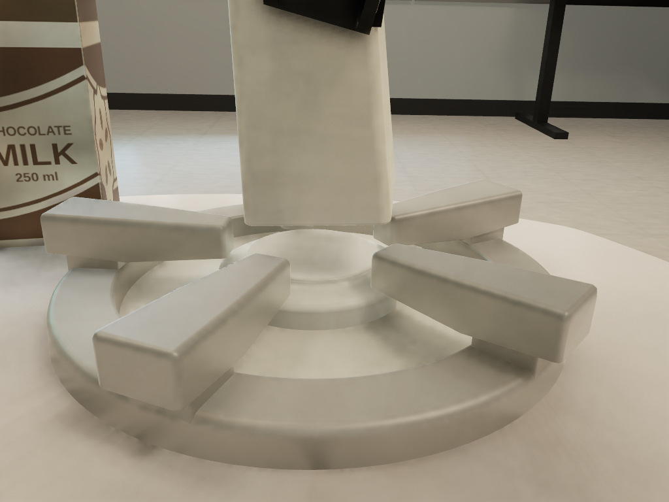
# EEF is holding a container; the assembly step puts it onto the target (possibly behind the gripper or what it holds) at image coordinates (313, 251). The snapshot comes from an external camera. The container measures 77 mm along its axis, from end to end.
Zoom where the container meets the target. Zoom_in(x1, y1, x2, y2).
zoom_in(120, 0, 500, 380)
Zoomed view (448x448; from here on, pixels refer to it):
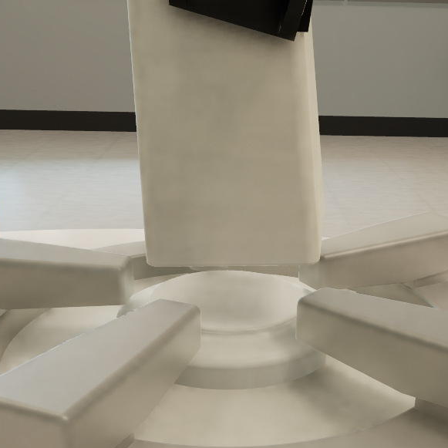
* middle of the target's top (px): (227, 296)
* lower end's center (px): (242, 235)
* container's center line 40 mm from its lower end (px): (228, 41)
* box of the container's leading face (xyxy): [144, 208, 325, 268]
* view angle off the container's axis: 70 degrees
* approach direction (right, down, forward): [-0.02, 0.93, 0.37]
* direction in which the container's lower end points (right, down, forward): [0.06, 0.90, 0.43]
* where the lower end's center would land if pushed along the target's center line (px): (241, 297)

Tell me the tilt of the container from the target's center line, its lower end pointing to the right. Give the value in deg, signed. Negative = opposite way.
+5

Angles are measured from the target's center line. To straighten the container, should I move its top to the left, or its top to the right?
Top to the right

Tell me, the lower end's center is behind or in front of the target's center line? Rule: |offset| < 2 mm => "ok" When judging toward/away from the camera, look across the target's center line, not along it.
ok

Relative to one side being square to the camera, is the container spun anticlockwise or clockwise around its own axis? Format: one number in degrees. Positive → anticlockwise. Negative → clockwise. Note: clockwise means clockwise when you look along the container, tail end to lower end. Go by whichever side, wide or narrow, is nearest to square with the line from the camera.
-9

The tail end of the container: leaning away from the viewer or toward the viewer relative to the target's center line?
toward

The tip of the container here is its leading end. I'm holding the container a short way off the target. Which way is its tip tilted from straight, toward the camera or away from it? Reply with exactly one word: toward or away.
away

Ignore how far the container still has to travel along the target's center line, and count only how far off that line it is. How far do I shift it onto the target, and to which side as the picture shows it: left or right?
3.1 mm to the left

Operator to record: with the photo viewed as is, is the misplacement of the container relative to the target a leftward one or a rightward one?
Rightward
